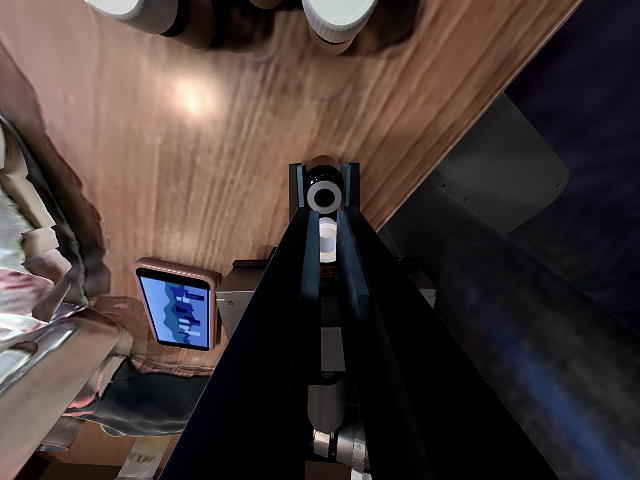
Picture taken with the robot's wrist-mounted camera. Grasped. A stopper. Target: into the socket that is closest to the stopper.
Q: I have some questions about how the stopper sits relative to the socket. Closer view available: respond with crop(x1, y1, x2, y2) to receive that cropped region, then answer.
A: crop(280, 160, 380, 260)
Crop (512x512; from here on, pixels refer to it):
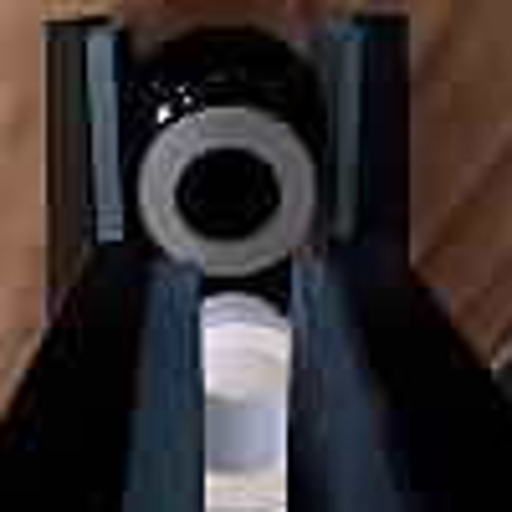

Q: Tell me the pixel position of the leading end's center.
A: (231, 348)

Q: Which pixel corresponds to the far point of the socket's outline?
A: (230, 245)

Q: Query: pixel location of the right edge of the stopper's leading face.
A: (293, 345)

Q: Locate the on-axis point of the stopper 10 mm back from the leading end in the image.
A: (235, 413)

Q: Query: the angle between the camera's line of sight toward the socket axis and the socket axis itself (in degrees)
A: 24

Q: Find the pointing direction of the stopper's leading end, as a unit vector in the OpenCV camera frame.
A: [-0.01, -0.52, 0.85]

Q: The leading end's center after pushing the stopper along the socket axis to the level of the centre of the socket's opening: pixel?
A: (225, 197)

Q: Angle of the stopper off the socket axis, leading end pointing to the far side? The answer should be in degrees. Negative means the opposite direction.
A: 4

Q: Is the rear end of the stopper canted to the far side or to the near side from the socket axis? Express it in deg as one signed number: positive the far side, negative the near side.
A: -4

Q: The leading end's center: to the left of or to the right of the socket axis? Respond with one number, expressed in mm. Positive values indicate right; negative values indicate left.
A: -0.3

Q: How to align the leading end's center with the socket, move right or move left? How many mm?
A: 0.3 mm right

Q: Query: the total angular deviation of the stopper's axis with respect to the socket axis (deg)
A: 4
